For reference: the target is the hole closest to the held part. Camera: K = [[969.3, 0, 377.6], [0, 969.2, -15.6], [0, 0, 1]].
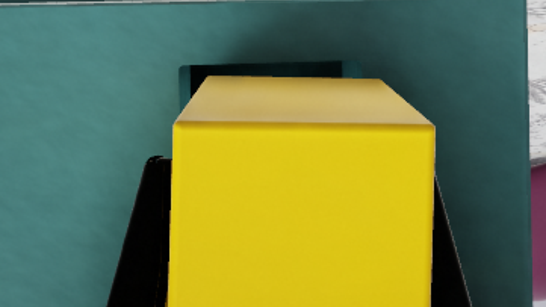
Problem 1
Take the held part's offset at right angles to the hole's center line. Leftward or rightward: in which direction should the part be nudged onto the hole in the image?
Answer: Leftward
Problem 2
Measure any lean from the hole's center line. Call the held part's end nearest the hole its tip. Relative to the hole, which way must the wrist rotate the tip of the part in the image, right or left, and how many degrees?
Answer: Left, 2 degrees
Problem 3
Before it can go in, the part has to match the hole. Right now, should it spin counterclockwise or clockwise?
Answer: counterclockwise
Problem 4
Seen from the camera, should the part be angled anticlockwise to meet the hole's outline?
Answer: Yes
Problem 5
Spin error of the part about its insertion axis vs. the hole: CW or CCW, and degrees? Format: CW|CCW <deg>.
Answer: CW 3
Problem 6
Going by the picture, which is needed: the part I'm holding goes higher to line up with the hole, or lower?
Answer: higher
